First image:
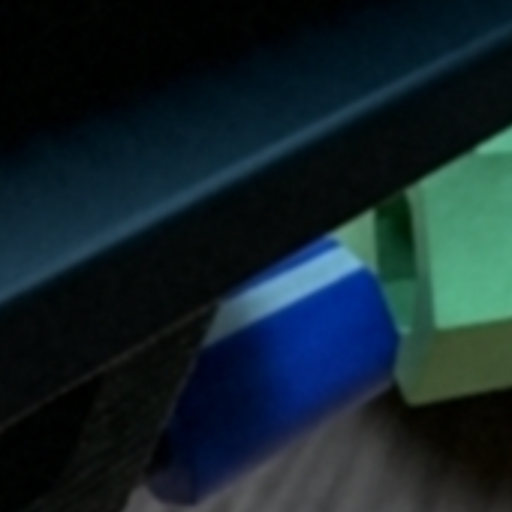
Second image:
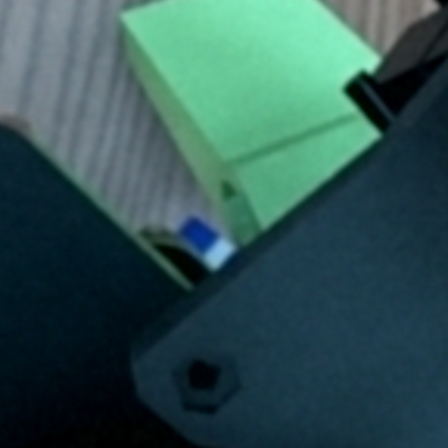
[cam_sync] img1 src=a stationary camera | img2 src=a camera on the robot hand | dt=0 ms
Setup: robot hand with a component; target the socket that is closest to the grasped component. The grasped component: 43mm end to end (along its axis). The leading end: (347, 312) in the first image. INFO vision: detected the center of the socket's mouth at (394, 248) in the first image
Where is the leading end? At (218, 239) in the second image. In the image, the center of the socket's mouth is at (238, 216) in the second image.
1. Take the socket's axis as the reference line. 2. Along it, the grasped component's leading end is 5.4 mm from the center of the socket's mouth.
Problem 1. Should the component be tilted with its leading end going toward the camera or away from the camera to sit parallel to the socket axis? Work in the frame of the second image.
Away

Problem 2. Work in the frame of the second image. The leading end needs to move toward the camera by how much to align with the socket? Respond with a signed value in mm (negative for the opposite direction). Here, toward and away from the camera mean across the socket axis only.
5

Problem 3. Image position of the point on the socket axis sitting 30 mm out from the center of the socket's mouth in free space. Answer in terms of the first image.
(84, 288)

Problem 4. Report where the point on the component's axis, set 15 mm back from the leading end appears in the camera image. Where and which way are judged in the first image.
(219, 382)

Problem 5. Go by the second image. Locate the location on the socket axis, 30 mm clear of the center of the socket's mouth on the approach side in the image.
(117, 267)

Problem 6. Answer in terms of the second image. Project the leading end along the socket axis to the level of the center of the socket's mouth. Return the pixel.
(238, 231)

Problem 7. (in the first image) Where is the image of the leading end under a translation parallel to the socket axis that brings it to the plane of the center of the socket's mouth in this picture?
(397, 305)
